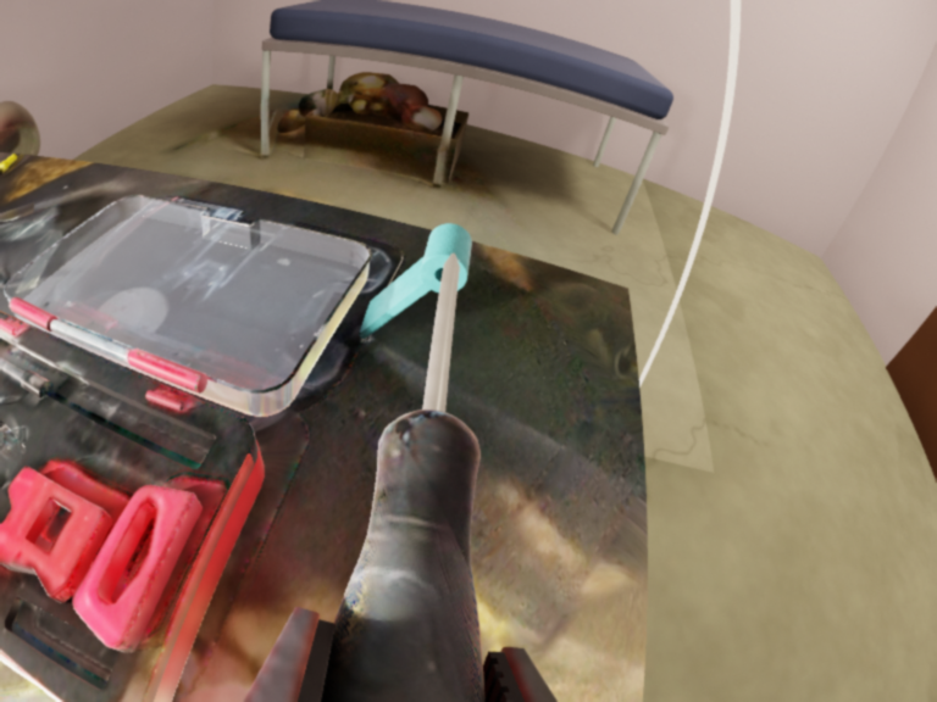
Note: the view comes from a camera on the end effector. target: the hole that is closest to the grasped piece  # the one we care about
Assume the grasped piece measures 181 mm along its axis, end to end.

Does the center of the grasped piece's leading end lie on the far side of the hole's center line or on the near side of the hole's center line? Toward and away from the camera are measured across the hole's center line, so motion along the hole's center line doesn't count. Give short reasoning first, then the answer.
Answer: Leading end at [453, 254], hole at [443, 275]
Gap along the axis ≈ 0.7 mm
Pushed straight in, it lands at [453, 253]
Its miss has a component of 22.8 px to the near side
Scale that way ≈ 2.26 px/mm
Offset = 22.8 / 2.26 = 10.1 mm
Answer: near side
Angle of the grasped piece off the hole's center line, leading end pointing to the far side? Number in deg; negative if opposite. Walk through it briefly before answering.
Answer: Leading end at [453, 254]
50 mm back along its center line: [438, 352]
If it were straight, that would be at [435, 356]
The difference has a component of 4.0 px to the near side
At about 2.54 px/mm, that's 4.0 / 2.54 = 1.6 mm
Its back end leans asin(1.6 / 50) = 2° that way, so its leading end points to the far side
Answer: +2
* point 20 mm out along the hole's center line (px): [437, 310]
